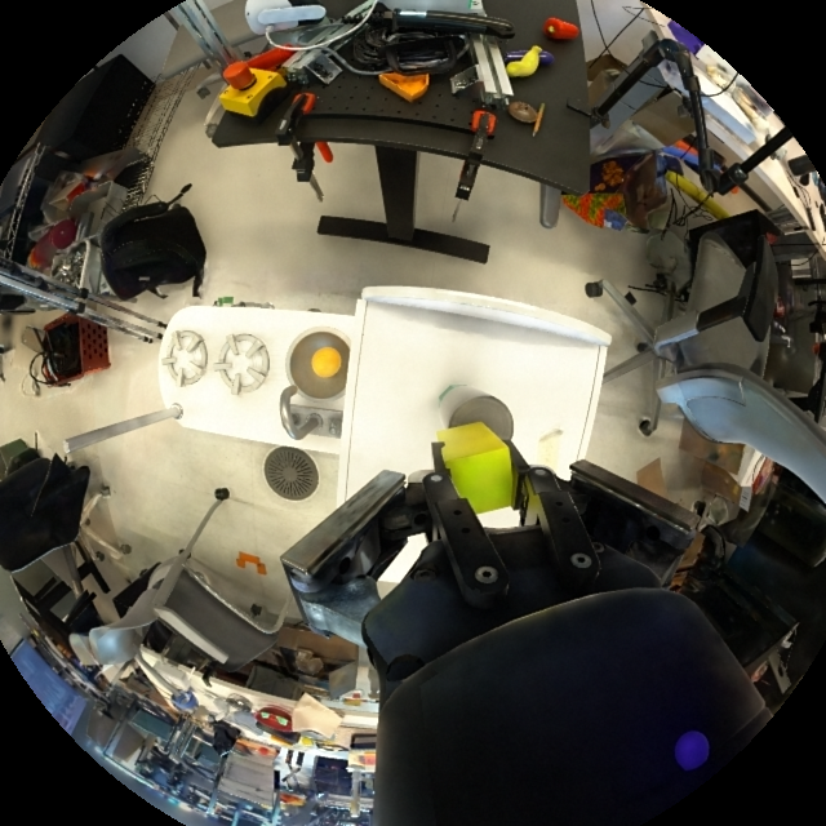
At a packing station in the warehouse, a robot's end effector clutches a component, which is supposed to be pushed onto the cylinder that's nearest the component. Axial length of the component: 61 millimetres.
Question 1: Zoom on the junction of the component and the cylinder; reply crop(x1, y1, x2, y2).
crop(380, 350, 540, 510)
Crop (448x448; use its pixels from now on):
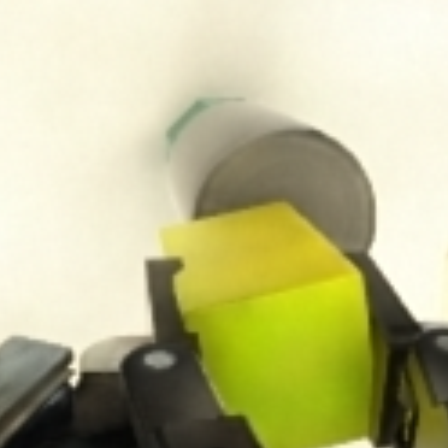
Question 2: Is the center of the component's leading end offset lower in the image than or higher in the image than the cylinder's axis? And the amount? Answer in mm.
lower, 11 mm
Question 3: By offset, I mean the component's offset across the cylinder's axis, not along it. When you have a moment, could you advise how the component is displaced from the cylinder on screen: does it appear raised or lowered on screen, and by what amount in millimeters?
Lowered, 11 mm
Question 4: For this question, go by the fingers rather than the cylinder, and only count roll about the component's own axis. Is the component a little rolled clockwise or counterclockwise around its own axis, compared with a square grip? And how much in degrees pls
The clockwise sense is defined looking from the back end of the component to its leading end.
counterclockwise, 10.6 deg
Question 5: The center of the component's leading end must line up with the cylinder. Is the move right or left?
right
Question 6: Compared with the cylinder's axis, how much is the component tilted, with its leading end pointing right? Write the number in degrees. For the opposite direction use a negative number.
1.4
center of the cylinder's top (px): (288, 225)
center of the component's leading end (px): (233, 277)
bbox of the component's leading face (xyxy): [156, 199, 306, 351]
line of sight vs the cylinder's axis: 19.7 deg
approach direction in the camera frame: [-0.02, -0.20, 0.98]
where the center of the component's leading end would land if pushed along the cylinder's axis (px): (231, 272)
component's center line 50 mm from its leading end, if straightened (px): (282, 364)
